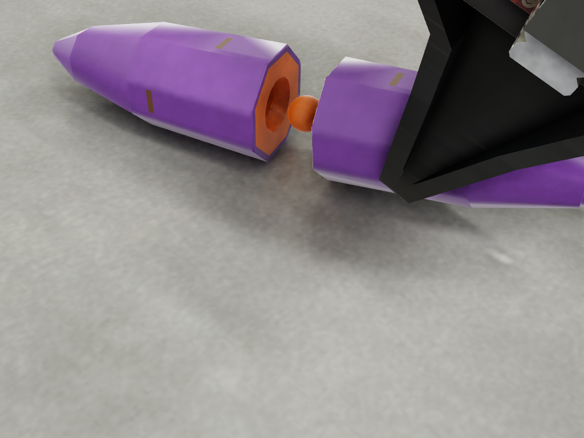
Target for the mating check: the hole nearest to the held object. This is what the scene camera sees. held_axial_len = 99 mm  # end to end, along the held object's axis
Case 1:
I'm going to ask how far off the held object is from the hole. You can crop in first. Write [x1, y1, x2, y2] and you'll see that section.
[200, 10, 400, 210]
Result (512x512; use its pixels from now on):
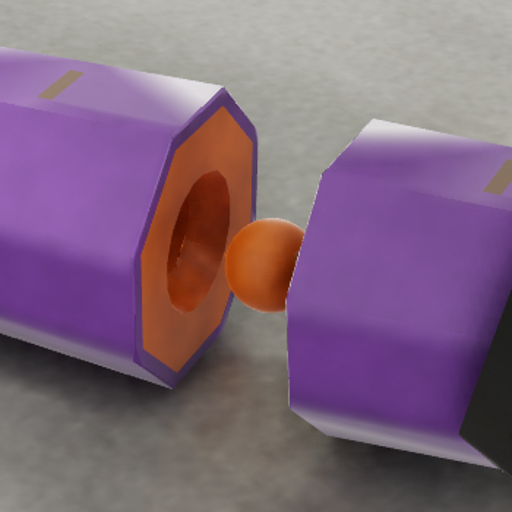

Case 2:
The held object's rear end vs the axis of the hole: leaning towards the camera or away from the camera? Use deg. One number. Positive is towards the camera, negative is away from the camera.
3
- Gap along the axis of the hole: 5 mm
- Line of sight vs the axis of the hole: 68°
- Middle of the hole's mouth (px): (198,241)
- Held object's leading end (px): (229,257)
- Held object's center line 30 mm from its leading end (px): (471,305)
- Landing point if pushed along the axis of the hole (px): (192,247)
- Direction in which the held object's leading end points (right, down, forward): [-0.90, -0.24, 0.36]
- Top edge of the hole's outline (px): (216,172)
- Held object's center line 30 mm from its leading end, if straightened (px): (470,321)

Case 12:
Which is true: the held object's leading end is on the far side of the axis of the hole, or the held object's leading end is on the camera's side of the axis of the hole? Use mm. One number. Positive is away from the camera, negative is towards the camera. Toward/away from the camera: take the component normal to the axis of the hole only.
-2

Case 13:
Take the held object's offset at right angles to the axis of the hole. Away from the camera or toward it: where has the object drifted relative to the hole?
Toward it

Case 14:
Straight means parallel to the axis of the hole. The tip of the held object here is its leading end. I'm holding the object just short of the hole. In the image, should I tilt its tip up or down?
Up

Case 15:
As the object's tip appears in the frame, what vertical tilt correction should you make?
Tip tilted up
